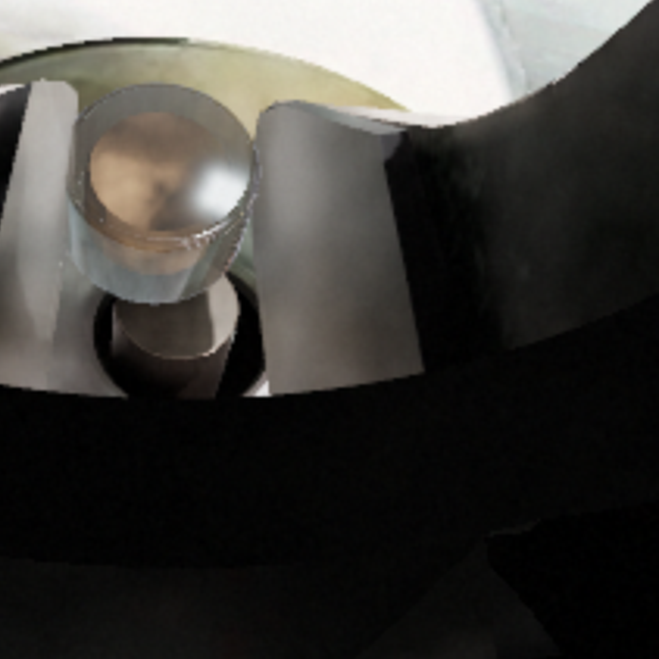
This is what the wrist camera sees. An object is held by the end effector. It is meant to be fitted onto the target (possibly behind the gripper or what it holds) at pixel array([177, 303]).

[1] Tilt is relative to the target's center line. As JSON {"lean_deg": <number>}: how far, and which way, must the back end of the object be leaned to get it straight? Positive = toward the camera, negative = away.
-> {"lean_deg": -5}
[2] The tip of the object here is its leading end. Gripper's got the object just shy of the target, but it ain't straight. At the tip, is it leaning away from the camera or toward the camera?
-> Away
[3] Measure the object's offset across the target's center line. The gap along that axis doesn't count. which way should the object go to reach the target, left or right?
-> right
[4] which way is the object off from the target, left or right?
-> left
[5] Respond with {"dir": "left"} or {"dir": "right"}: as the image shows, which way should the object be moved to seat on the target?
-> {"dir": "right"}
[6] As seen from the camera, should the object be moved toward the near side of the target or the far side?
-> near
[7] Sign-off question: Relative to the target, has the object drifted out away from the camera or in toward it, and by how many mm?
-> Out away from the camera, 4 mm
